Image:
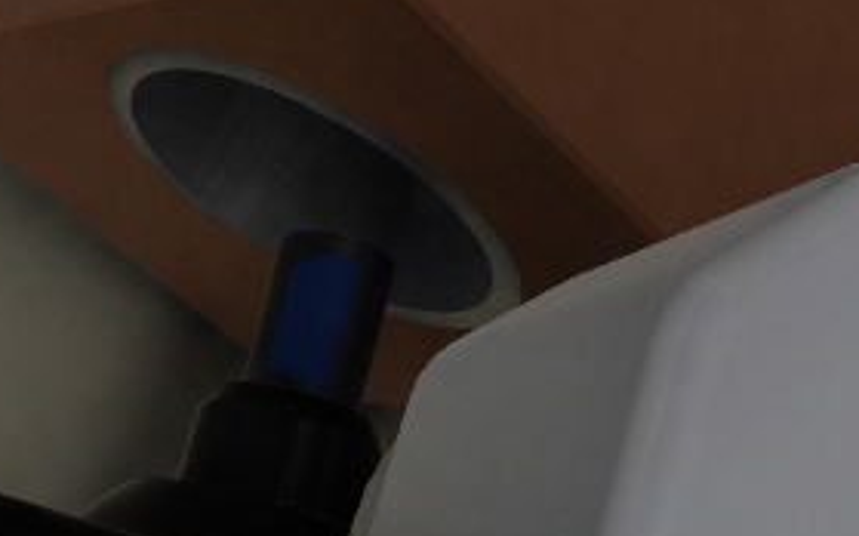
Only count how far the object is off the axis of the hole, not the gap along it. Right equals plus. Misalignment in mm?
5 mm

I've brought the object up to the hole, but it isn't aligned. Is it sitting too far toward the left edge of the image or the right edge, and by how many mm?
The right edge, 5 mm

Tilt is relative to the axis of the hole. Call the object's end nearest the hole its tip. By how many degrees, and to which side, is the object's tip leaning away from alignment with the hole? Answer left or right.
14 degrees, left
